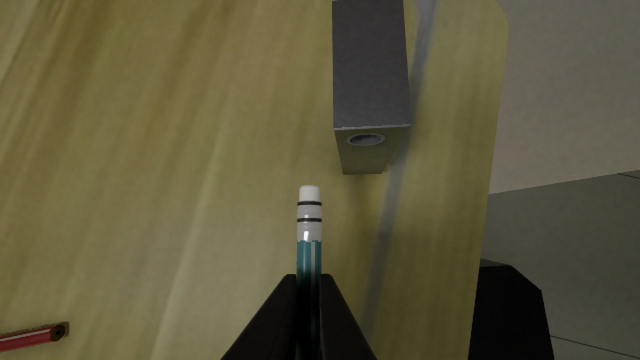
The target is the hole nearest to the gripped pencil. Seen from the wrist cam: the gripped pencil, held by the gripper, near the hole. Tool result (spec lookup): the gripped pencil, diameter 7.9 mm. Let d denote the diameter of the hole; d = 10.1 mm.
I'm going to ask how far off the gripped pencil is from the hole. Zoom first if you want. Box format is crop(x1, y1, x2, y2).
crop(170, 40, 410, 280)
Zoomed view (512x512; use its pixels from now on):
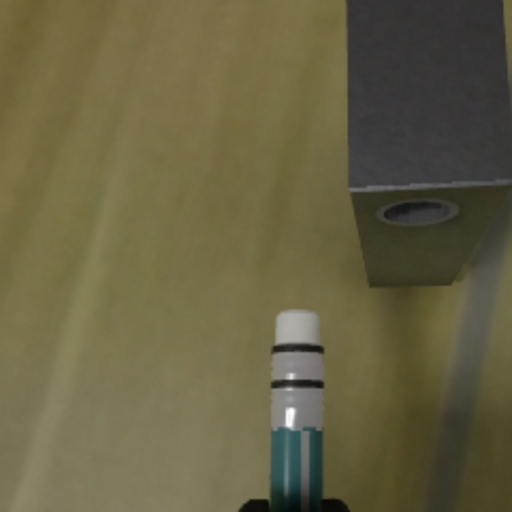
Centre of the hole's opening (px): (417, 213)
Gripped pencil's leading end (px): (298, 313)
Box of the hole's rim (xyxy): [383, 201, 451, 223]
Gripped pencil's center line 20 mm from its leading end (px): (296, 448)
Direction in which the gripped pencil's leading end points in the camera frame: [0.00, -0.97, 0.23]
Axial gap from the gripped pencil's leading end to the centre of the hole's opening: 14.9 mm
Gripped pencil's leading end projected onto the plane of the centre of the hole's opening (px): (298, 220)
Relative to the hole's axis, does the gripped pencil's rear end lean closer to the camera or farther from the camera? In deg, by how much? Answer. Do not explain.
Closer, 4°
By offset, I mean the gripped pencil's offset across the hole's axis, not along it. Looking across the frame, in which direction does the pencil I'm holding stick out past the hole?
To the left.
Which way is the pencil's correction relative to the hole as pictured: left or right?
Right
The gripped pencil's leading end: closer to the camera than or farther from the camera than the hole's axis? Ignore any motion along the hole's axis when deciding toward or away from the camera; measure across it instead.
Farther
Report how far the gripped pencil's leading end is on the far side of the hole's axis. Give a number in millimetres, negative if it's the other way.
2.1
